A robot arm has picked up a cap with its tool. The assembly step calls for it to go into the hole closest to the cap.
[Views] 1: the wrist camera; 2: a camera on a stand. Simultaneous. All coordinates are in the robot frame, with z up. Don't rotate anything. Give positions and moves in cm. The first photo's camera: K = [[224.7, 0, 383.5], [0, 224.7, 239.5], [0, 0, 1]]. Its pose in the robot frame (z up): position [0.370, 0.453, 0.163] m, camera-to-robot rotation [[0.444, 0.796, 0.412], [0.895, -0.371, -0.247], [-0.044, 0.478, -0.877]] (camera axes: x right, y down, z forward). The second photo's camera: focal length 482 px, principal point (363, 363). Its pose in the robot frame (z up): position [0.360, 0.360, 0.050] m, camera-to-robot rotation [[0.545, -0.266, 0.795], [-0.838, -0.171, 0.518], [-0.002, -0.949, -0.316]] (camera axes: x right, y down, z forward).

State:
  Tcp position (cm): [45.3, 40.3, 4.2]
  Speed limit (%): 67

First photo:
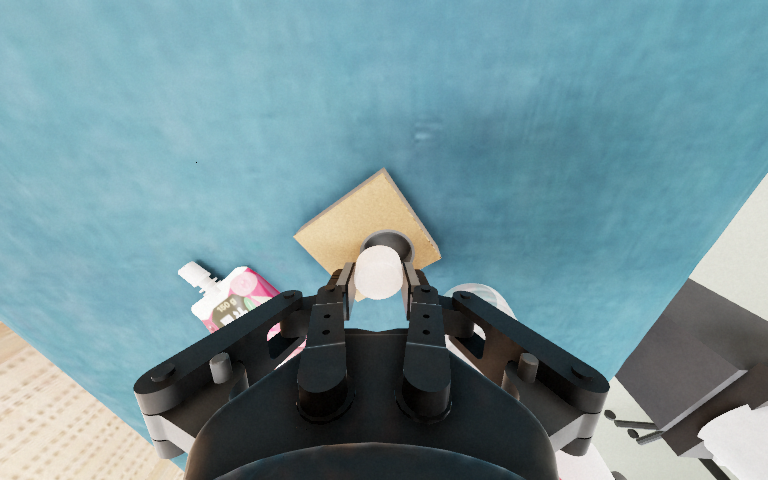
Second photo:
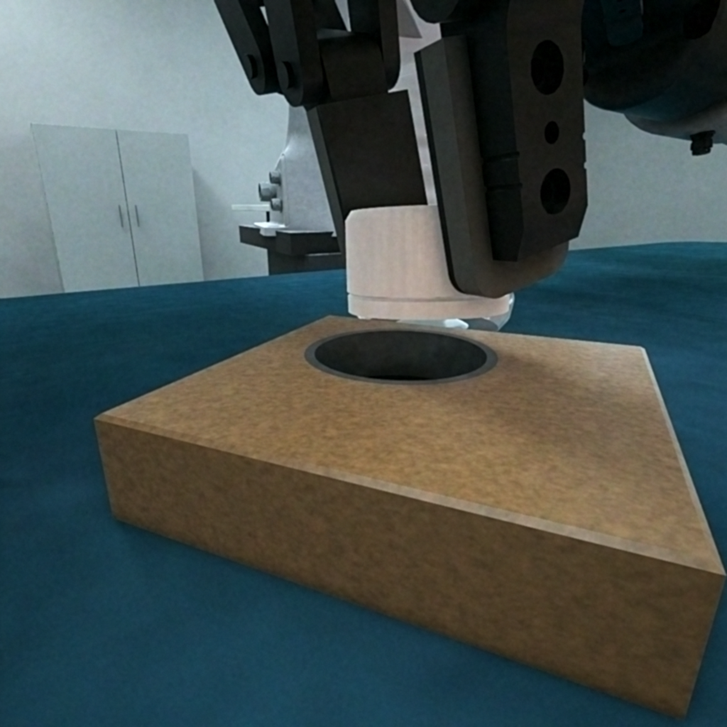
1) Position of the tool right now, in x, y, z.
[45.3, 40.3, 4.2]
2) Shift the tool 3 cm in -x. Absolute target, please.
[42.3, 40.3, 4.2]
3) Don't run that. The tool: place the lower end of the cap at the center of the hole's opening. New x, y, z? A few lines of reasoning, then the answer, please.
Now at [45.3, 40.3, 4.2]
Move by [0.0, 0.6, -1.0]
x: 45.3 + 0.0 = 45.3
y: 40.3 + 0.6 = 40.9
z: 4.2 - 1.0 = 3.2
Answer: [45.3, 40.9, 3.2]
